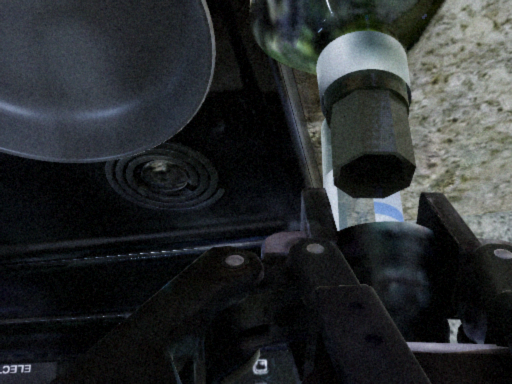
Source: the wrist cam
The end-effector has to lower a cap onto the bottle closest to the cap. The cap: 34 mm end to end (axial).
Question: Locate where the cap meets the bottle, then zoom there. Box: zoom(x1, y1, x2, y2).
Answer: zoom(262, 120, 512, 370)
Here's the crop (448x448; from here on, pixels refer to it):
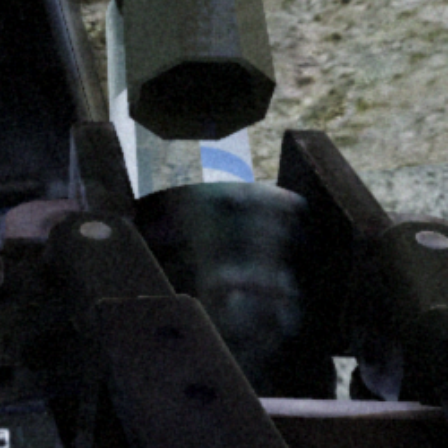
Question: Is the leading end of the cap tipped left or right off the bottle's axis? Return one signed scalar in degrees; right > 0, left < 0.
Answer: 1
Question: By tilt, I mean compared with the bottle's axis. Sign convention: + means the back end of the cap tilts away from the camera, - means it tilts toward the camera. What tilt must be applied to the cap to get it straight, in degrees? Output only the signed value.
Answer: -8
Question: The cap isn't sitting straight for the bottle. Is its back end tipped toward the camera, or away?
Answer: Away
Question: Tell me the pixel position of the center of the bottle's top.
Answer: (200,100)
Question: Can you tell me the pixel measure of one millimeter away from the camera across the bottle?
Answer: 3.5
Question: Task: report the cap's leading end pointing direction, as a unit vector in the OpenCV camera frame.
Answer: [0.02, -0.89, 0.46]
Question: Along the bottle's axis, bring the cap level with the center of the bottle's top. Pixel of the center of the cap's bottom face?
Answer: (199,101)
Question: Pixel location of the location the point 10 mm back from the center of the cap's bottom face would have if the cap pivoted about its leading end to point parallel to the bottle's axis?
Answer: (218,278)
